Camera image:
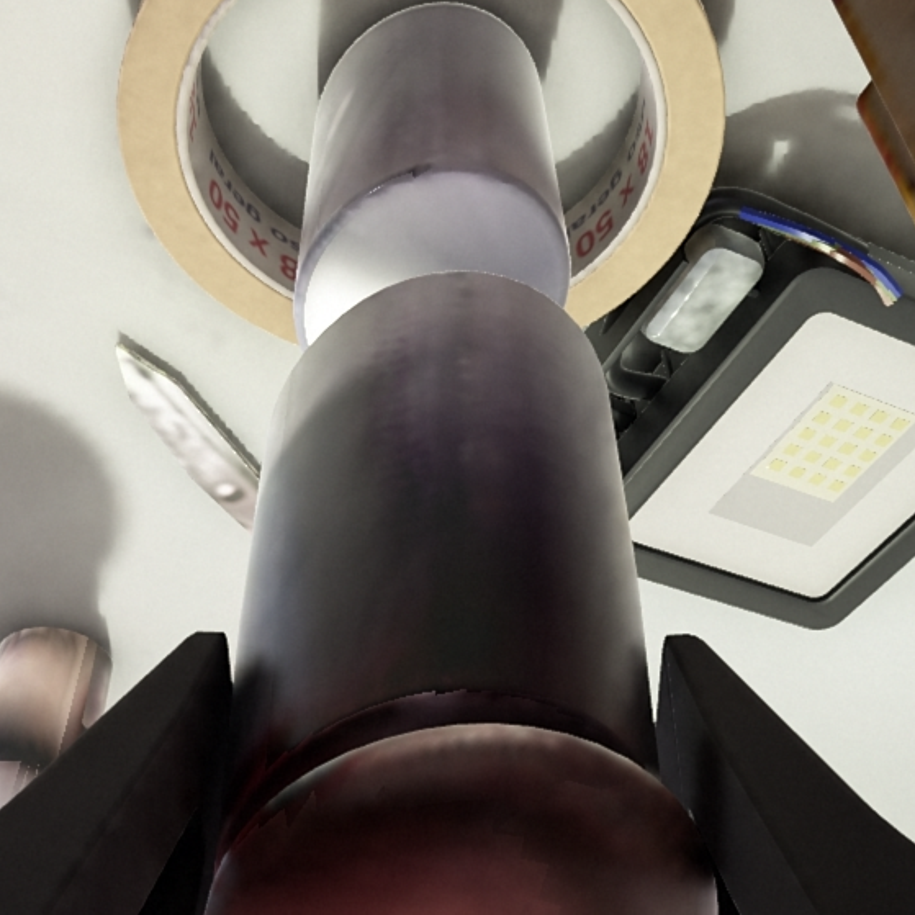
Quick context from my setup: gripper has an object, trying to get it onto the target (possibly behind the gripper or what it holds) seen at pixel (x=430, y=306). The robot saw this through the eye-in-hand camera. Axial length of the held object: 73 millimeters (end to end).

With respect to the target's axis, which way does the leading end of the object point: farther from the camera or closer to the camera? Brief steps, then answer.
Leading end at (435, 454)
50 mm back along its center line: (436, 798)
If it were straight, that would be at (444, 875)
The difference has a component of 62.9 px closer to the camera
At about 5.74 px/mm, that's 62.9 / 5.74 = 11.0 mm
Its tail end leans asin(11.0 / 50) = 13° that way, so its leading end points farther from the camera
=> Farther

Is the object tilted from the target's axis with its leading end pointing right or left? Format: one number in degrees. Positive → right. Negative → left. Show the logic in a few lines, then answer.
Leading end at (435, 454)
50 mm back along its center line: (436, 798)
If it were straight, that would be at (444, 875)
The difference has a component of 6.9 px left
At about 11.7 px/mm, that's 6.9 / 11.7 = 0.6 mm
Its tail end leans asin(0.6 / 50) = 1° that way, so its leading end points right
=> 1

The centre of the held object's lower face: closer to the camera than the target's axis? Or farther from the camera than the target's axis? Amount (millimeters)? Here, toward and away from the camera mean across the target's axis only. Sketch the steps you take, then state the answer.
Leading end at (435, 454), target at (430, 306)
Gap along the axis ≈ 36.7 mm
Pushed straight on, it lands at (431, 260)
Its miss has a component of 45.7 px closer to the camera
Scale that way ≈ 5.39 px/mm
Offset = 45.7 / 5.39 = 8.5 mm
=> 8.5 mm closer
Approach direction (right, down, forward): [-0.02, -0.64, 0.77]
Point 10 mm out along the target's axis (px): (431, 353)
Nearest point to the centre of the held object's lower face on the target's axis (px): (435, 501)
